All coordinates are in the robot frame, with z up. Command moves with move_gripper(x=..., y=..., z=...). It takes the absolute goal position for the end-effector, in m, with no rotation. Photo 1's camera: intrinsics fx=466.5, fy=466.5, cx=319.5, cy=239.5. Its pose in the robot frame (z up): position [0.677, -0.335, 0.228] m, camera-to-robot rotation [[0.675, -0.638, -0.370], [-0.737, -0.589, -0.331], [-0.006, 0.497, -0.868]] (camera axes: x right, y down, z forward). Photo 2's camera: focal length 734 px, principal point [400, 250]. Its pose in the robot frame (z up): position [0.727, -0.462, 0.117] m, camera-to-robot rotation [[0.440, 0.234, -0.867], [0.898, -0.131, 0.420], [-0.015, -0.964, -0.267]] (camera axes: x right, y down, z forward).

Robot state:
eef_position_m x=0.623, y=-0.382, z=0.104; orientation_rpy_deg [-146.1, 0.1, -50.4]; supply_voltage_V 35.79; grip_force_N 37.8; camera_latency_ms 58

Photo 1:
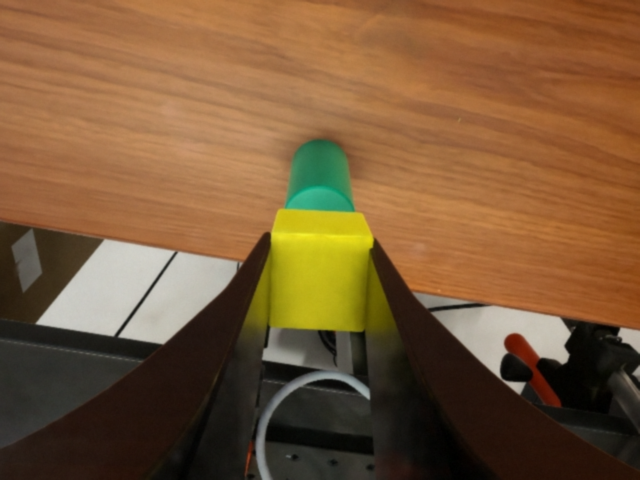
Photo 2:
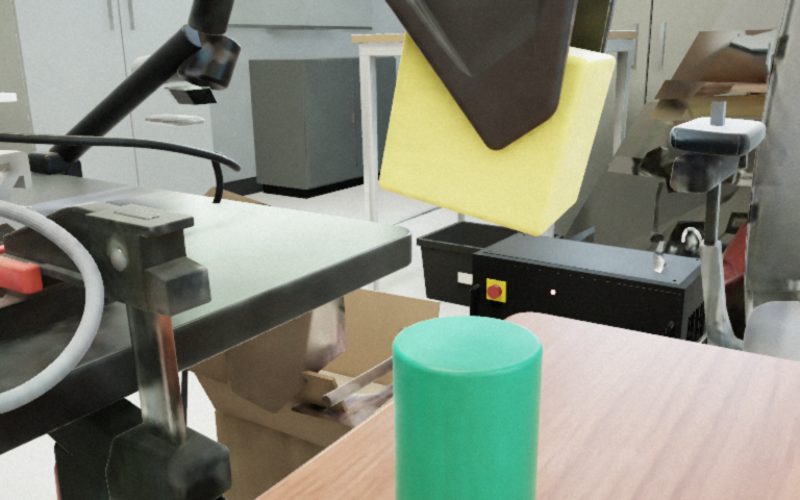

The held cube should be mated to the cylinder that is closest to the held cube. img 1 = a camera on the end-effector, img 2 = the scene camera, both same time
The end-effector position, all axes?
x=0.623, y=-0.382, z=0.104

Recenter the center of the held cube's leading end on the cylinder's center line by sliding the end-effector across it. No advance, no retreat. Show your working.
Now at x=0.623, y=-0.382, z=0.104
Move by x=-0.002, y=-0.002, z=0.000
x: 0.623 - 0.002 = 0.621
y: -0.382 - 0.002 = -0.384
z: 0.104 + 0.000 = 0.104
So: move_gripper(x=0.621, y=-0.384, z=0.104)

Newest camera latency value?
58 ms
